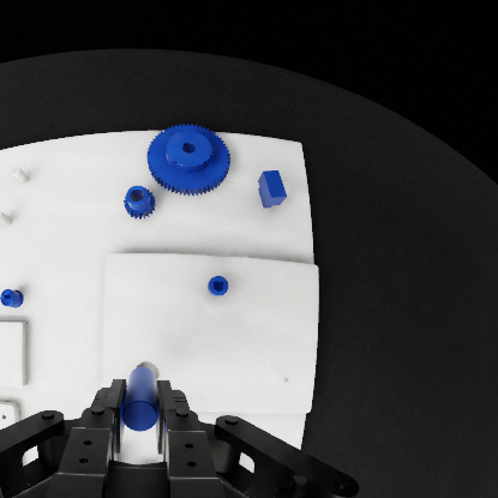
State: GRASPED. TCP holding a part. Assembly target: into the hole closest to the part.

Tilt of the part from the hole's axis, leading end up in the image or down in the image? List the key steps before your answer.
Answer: Leading end at [142, 379]
30 mm back along its center line: [140, 399]
If it were straight, that would be at [135, 388]
The difference has a component of 11.4 px down in the image
At about 1.93 px/mm, that's 11.4 / 1.93 = 5.9 mm
Its back end leans asin(5.9 / 30) = 11° that way, so its leading end points up in the image
Answer: up

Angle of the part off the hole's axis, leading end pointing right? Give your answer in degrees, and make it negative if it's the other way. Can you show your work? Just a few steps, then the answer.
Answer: Leading end at [142, 379]
30 mm back along its center line: [140, 399]
If it were straight, that would be at [135, 388]
The difference has a component of 5.1 px right
At about 1.96 px/mm, that's 5.1 / 1.96 = 2.6 mm
Its back end leans asin(2.6 / 30) = 5° that way, so its leading end points left
Answer: -5

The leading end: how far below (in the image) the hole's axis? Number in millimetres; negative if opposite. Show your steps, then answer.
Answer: Leading end at [142, 379], hole at [146, 373]
Gap along the axis ≈ 22.3 mm
Pushed straight in, it lands at [145, 374]
Its miss has a component of 0.3 px down in the image
Scale that way ≈ 1.48 px/mm
Offset = 0.3 / 1.48 = 0.2 mm
Answer: 0.2
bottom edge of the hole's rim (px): [146, 386]
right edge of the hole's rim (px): [159, 374]
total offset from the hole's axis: 0.6 mm
